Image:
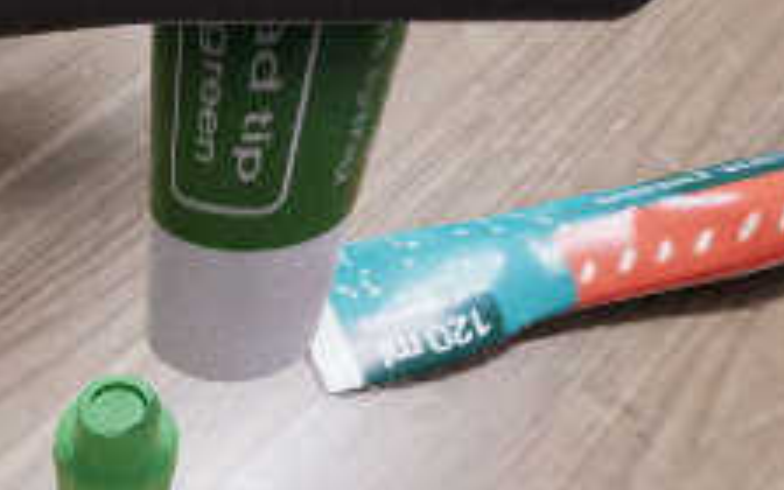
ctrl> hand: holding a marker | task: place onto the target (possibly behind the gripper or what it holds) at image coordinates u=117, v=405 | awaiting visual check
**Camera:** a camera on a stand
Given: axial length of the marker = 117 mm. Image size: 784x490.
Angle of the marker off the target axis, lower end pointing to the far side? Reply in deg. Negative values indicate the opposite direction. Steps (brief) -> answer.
Lower end at (227, 328)
20 mm back along its center line: (261, 113)
If it were straight, that would be at (277, 135)
The difference has a component of 24.9 px to the far side
At about 8.67 px/mm, that's 24.9 / 8.67 = 2.9 mm
Its back end leans asin(2.9 / 20) = 8° that way, so its lower end points to the near side
So: -8
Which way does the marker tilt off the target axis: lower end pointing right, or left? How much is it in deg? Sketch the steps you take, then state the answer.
Lower end at (227, 328)
20 mm back along its center line: (261, 113)
If it were straight, that would be at (277, 135)
The difference has a component of 17.4 px left
At about 13.49 px/mm, that's 17.4 / 13.49 = 1.3 mm
Its back end leans asin(1.3 / 20) = 4° that way, so its lower end points right
So: Right, 4 degrees
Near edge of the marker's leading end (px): (221, 386)
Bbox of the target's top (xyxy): [75, 371, 160, 441]
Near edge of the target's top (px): (111, 441)
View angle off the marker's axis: 52 degrees
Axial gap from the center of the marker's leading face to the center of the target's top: 12.5 mm
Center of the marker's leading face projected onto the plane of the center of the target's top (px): (208, 403)
